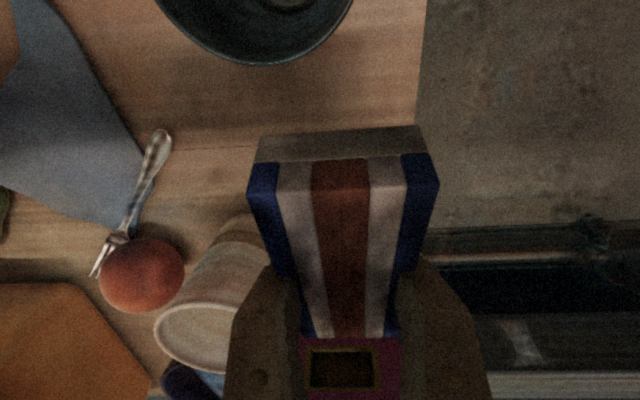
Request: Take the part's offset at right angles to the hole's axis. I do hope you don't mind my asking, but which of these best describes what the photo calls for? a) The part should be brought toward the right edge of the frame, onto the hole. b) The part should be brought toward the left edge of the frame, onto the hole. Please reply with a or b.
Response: b
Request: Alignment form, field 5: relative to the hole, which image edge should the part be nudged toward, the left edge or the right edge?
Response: Left edge
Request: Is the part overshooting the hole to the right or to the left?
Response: right
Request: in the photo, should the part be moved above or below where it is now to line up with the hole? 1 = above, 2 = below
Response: 1
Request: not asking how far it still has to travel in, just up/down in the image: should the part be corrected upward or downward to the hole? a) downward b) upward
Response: b
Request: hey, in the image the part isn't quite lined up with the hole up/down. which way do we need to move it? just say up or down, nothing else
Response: up
